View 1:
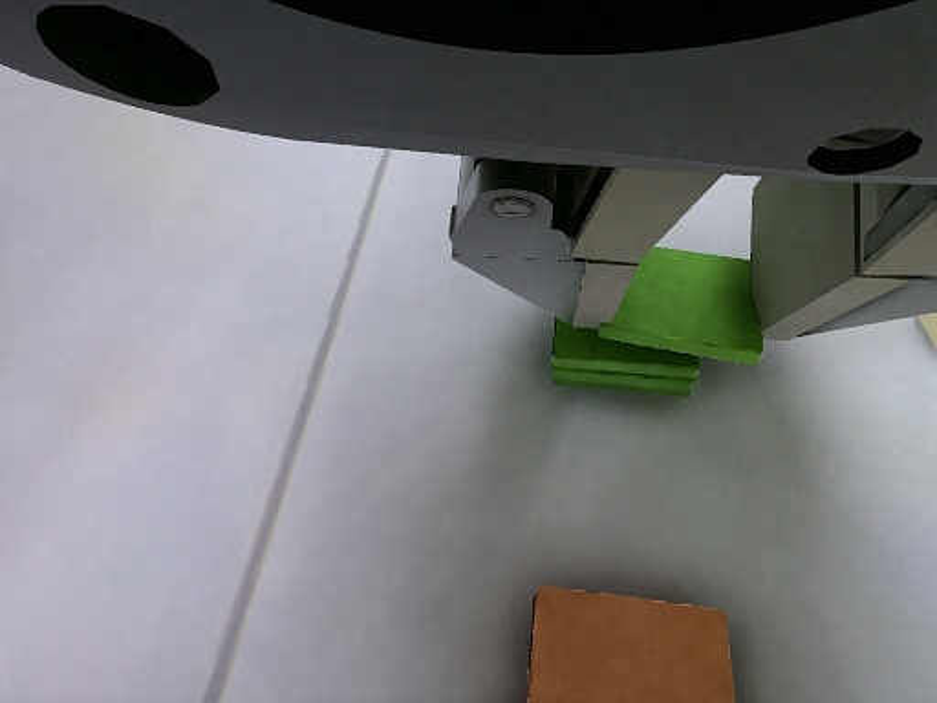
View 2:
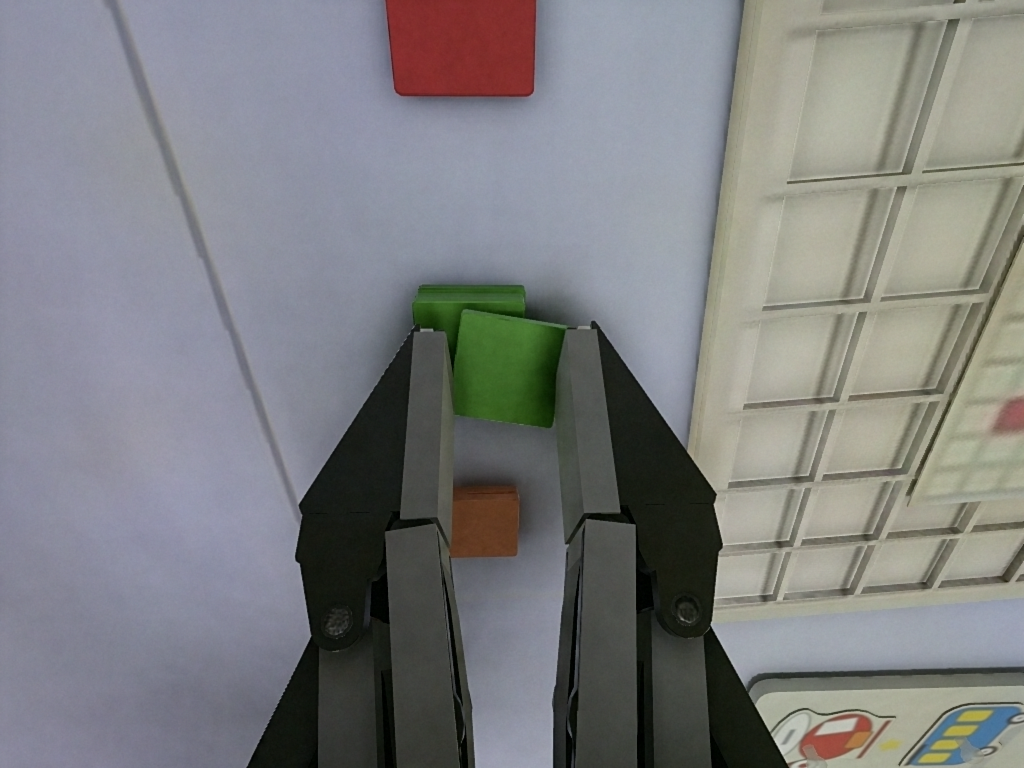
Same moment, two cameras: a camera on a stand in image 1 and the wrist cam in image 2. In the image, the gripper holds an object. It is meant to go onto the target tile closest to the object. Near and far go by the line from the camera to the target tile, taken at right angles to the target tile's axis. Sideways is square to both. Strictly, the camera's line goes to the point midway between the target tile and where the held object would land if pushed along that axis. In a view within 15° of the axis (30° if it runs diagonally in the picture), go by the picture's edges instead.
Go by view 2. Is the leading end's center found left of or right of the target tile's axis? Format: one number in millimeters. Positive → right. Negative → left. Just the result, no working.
9.2
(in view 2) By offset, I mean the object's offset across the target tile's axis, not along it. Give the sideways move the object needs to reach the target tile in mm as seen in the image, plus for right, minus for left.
-9.2 mm
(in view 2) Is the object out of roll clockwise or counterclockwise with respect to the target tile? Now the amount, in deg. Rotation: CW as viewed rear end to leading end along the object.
Clockwise, 9°
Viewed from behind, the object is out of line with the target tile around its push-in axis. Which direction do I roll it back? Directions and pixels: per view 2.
Counterclockwise
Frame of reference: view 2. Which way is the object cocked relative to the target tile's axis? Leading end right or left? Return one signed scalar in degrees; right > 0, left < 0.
1
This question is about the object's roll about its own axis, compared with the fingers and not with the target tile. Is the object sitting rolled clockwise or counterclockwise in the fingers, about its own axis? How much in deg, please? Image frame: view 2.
Clockwise, 10°
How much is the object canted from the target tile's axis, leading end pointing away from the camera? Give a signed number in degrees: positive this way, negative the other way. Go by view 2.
6
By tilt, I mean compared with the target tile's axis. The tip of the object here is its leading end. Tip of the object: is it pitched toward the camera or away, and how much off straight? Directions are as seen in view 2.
Away, 6°
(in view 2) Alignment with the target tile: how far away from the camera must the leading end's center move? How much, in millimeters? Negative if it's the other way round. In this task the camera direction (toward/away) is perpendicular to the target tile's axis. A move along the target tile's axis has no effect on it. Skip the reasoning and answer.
-2.2
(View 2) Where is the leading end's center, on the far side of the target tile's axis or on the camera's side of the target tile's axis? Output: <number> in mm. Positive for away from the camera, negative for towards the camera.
2.2
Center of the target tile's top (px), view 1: (624, 310)
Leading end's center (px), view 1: (681, 304)
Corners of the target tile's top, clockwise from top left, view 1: (559, 259), (690, 267), (702, 369), (551, 357)
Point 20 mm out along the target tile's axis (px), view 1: (642, 225)
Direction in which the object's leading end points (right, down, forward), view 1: [0.04, 0.72, 0.69]
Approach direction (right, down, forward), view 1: [0.05, 0.64, 0.77]
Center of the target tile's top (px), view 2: (469, 351)
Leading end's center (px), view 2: (508, 369)
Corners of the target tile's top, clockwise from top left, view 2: (410, 301), (525, 301), (522, 396), (419, 397)
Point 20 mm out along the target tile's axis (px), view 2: (467, 397)
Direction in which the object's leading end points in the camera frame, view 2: [-0.04, -0.43, 0.90]
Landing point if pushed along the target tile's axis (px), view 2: (508, 359)
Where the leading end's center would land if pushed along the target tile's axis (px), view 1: (676, 322)
